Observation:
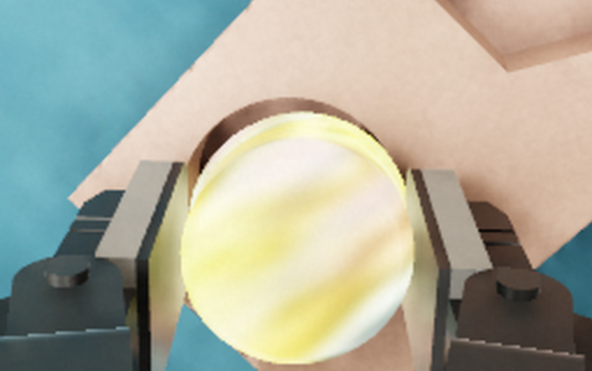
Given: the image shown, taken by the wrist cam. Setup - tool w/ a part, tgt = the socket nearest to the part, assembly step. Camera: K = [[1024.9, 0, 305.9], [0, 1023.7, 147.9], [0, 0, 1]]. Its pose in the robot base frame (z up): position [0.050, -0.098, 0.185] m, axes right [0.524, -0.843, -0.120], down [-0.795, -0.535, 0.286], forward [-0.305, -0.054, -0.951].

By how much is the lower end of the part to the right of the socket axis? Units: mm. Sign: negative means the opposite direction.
2
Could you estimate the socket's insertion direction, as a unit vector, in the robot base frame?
[0.00, 0.00, -1.00]
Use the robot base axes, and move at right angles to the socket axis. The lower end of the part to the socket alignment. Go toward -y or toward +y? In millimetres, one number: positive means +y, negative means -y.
2
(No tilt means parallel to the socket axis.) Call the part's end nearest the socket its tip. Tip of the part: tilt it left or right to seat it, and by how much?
Right by 3.4°
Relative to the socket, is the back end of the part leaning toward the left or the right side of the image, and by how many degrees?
Toward the right side, 3.4 degrees
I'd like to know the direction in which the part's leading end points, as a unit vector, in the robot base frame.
[-0.16, 0.03, -0.99]
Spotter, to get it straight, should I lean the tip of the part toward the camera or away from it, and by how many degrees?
Toward the camera, 8.7°
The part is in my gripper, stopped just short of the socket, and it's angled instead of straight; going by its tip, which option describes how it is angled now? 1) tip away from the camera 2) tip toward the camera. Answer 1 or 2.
1
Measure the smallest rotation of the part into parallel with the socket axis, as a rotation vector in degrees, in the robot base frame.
[-2, -9, 0]
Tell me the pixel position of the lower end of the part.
(298, 218)
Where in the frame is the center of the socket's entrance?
(288, 204)
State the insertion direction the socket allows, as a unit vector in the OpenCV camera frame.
[0.12, -0.29, 0.95]
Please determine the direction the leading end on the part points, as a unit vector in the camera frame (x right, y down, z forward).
[0.01, -0.17, 0.99]
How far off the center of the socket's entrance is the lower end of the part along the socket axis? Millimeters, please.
4 mm
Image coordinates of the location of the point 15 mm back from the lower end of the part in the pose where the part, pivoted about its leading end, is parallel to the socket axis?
(285, 254)
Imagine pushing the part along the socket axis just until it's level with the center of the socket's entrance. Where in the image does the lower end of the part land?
(301, 209)
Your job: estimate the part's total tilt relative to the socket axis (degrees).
9.3
